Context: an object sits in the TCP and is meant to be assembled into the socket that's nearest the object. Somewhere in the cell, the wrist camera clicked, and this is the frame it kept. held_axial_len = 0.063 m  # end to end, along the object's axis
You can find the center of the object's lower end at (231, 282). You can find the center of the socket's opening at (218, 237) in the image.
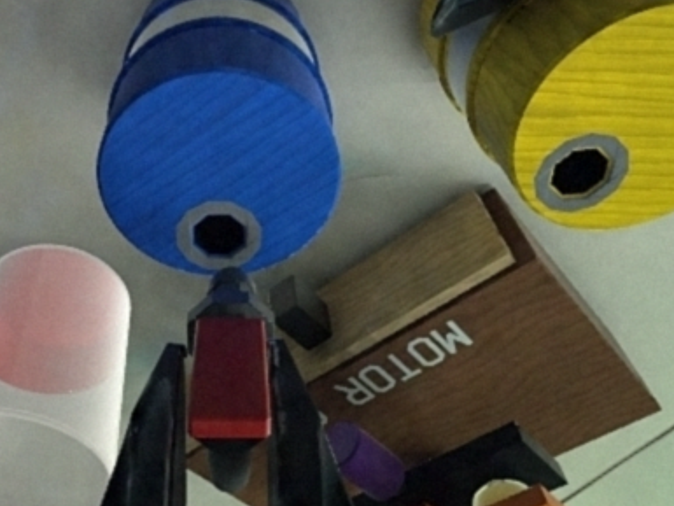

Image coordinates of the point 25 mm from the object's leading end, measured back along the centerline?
(230, 342)
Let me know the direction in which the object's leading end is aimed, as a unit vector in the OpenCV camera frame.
[0.00, -0.45, 0.89]
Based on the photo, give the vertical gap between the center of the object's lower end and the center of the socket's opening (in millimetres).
11
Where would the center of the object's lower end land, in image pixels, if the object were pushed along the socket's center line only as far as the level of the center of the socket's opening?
(231, 254)
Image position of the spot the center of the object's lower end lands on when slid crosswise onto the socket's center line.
(218, 265)
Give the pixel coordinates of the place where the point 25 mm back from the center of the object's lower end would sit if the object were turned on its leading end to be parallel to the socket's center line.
(232, 357)
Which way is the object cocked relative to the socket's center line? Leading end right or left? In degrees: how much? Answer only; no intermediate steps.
1° right
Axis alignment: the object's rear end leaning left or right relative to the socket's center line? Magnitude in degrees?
1° left
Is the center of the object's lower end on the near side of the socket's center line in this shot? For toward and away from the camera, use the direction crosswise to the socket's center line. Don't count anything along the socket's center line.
no
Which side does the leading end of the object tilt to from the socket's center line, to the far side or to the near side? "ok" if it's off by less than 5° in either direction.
far side
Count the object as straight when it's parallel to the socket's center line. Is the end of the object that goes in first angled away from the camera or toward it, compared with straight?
away
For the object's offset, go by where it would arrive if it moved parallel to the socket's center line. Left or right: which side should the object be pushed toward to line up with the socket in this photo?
left
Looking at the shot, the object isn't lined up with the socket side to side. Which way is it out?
Right
